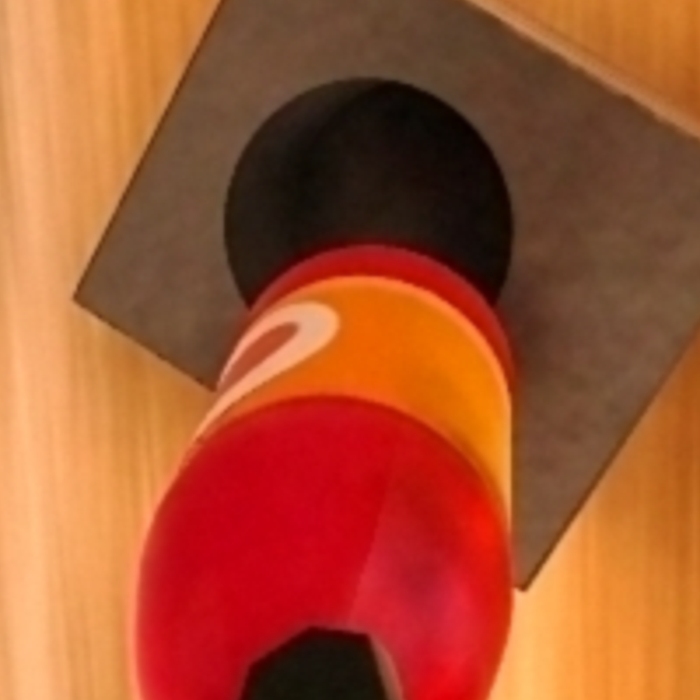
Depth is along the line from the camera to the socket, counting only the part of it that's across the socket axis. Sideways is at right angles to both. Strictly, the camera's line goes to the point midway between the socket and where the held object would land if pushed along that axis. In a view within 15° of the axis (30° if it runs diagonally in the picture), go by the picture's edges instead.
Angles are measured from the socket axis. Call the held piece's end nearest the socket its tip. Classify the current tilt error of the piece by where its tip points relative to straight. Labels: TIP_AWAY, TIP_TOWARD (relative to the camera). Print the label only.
TIP_AWAY
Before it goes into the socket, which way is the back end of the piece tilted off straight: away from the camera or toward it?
The back end is tilted 3.8° toward the camera.
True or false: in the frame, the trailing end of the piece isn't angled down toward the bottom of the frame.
False
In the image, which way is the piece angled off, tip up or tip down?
Tip up
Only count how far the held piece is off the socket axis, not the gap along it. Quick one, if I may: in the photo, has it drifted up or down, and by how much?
Down, 16 mm
